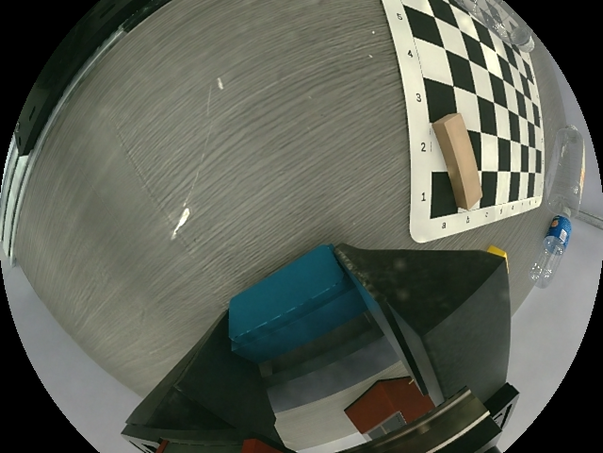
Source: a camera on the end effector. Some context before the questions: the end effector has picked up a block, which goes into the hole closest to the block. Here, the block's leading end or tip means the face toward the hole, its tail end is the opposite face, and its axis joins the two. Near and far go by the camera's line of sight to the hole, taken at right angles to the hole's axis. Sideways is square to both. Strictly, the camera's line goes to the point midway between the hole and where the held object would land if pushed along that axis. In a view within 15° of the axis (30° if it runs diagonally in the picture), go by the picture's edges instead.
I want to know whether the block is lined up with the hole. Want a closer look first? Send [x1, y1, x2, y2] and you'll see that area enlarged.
[220, 200, 470, 450]
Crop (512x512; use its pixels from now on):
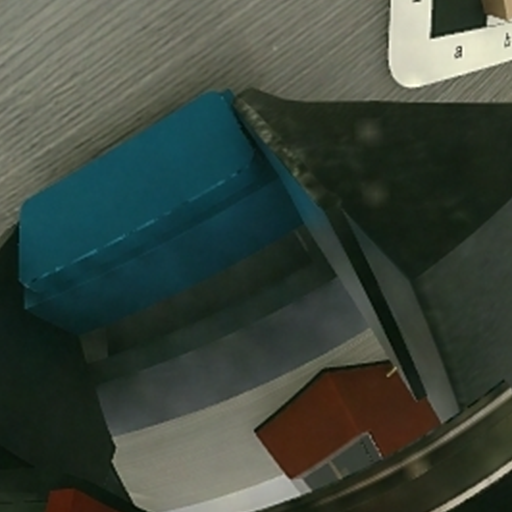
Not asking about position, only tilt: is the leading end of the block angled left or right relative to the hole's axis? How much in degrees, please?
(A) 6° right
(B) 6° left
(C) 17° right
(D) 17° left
A
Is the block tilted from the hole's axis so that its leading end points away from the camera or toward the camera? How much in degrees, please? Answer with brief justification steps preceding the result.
Leading end at (171, 237)
20 mm back along its center line: (128, 197)
If it were straight, that would be at (130, 185)
The difference has a component of 7.1 px toward the camera
At about 2.38 px/mm, that's 7.1 / 2.38 = 3.0 mm
Its tail end leans asin(3.0 / 20) = 9° that way, so its leading end points away from the camera
Answer: 9° away
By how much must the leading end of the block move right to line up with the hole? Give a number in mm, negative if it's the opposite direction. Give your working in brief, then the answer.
Leading end at (171, 237), hole at (179, 275)
Gap along the axis ≈ 12.9 mm
Pushed straight in, it lands at (193, 265)
Its miss has a component of 16.9 px right
Scale that way ≈ 3.68 px/mm
Offset = 16.9 / 3.68 = 4.6 mm
Answer: -4.6
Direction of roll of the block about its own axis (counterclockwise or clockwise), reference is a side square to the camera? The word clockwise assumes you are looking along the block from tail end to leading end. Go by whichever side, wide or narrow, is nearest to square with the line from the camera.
clockwise
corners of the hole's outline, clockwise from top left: (78, 277), (266, 183), (315, 260), (80, 366)
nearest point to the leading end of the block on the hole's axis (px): (156, 248)
